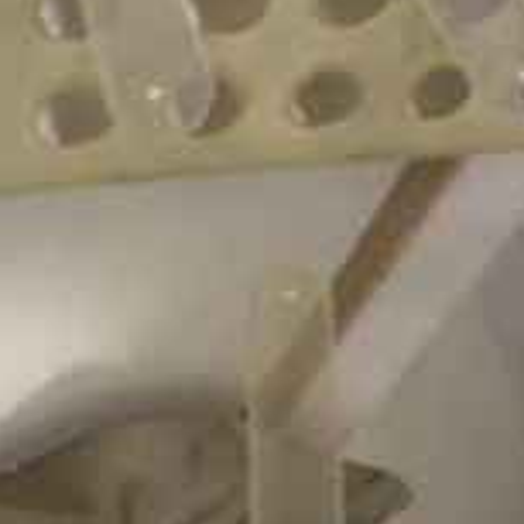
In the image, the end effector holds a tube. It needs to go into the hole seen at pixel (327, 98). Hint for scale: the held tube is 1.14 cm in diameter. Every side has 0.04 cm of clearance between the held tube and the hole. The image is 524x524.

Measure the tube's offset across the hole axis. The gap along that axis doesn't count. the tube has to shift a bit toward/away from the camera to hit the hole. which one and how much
away, 11 mm
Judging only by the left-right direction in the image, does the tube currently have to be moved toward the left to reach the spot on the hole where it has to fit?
No
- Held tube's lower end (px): (288, 269)
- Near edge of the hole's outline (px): (318, 73)
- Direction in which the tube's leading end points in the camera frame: [-0.01, -0.85, 0.52]
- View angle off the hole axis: 45 degrees
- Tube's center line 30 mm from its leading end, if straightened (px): (353, 451)
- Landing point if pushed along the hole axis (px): (223, 90)
